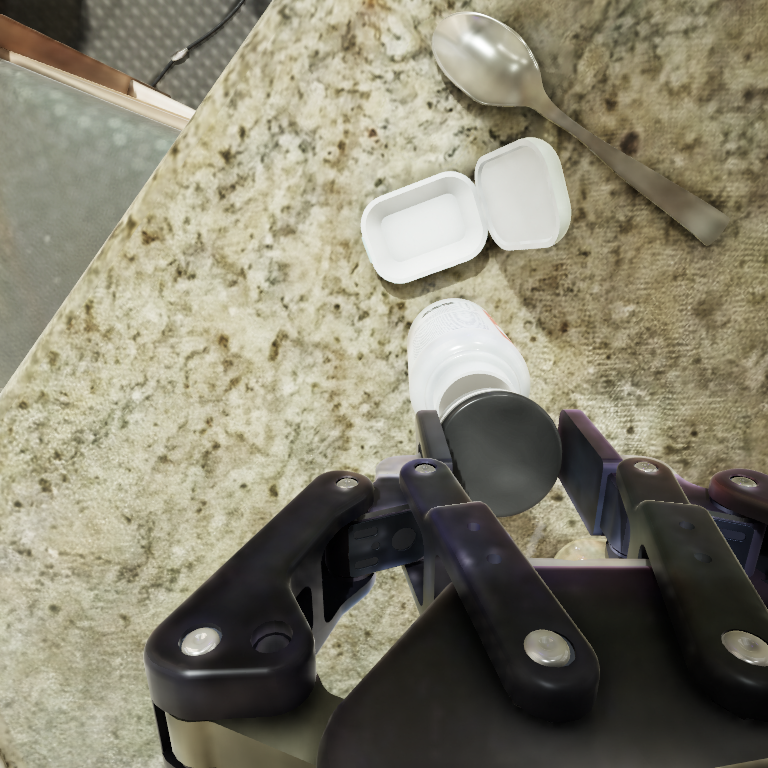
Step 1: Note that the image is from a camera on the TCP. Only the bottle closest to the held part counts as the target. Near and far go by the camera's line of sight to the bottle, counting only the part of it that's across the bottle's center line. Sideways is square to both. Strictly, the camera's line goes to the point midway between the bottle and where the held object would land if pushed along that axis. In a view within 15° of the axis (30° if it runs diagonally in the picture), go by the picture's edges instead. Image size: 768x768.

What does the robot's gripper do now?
Tilt the held part's back end 6° left and 13° away from the camera, pivoting on its leading end. Move the held part 4 mm toward the camera. Then guide it straight on.
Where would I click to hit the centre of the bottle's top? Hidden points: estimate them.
(477, 410)
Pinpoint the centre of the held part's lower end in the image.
(490, 446)
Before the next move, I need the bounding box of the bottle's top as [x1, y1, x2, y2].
[435, 370, 520, 448]
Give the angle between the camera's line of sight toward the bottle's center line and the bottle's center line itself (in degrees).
23
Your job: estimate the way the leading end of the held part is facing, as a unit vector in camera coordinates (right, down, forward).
[0.02, -0.08, 1.00]
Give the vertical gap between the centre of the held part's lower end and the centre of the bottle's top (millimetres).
23
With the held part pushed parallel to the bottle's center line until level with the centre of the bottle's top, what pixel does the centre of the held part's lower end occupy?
(480, 420)
